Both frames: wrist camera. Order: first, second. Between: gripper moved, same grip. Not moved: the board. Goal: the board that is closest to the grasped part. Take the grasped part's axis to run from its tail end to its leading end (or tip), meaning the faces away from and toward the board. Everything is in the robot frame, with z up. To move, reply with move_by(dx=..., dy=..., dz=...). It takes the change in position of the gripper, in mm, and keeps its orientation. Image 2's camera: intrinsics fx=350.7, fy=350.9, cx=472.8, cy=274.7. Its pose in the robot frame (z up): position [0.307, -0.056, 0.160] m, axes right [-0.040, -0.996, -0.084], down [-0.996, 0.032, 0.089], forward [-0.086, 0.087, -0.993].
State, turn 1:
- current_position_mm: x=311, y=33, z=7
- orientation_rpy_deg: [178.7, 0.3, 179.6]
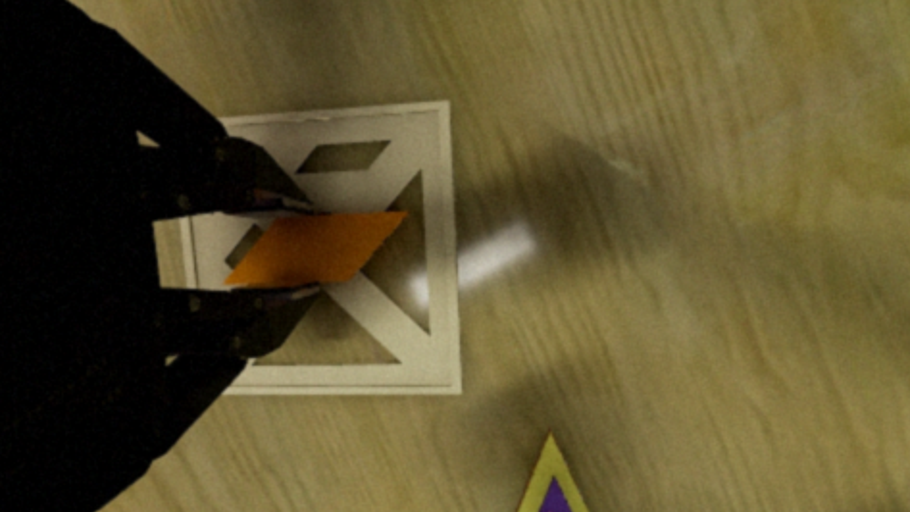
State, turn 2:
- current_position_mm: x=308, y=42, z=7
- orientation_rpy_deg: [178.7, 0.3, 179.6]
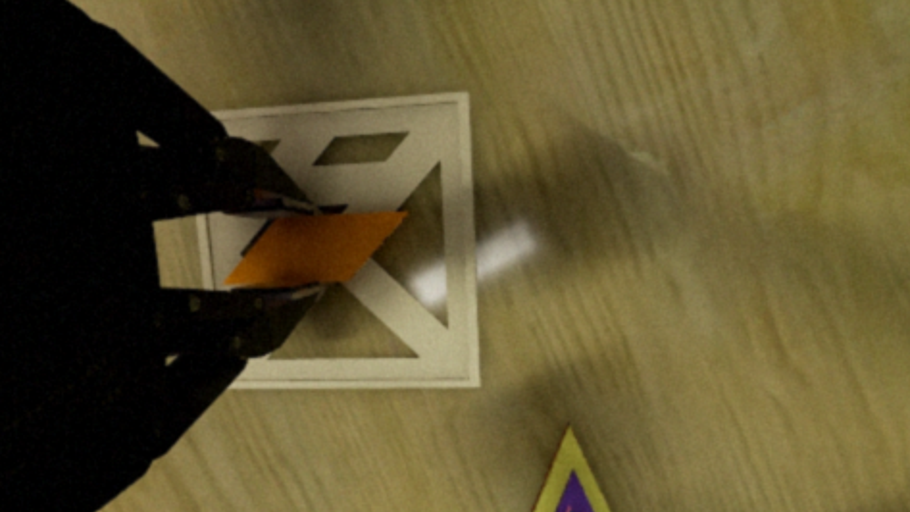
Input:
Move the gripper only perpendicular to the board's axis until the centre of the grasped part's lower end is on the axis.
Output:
move_by(dx=-1, dy=-8, dz=0)
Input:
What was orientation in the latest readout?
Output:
[178.7, 0.3, 179.6]
